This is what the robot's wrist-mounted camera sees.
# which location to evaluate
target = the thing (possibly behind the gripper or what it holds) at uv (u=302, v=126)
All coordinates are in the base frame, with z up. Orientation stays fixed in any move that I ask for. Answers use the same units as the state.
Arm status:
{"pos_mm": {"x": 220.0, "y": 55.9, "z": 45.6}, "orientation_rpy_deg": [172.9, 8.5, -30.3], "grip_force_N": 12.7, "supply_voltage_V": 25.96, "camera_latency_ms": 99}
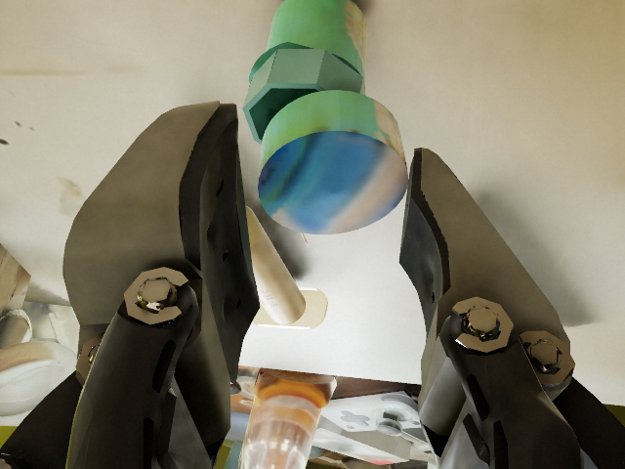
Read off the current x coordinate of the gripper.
220.0
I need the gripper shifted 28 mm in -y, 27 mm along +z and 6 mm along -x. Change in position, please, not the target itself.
{"x": -6.0, "y": -28.0, "z": 27.0}
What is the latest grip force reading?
12.7 N
